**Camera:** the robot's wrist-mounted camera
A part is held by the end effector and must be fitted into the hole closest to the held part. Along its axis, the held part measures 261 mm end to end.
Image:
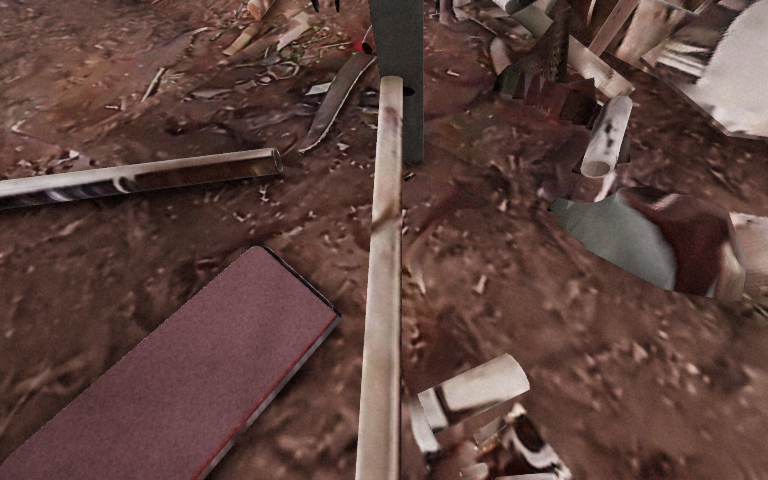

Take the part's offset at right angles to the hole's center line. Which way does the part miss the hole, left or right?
left
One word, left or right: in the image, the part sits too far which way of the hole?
left
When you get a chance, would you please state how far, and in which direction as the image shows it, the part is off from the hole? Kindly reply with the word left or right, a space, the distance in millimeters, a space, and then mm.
left 7.5 mm
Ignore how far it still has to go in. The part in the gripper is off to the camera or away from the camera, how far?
To the camera, 9.3 mm.
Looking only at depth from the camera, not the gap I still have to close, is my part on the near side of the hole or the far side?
It's on the near side.
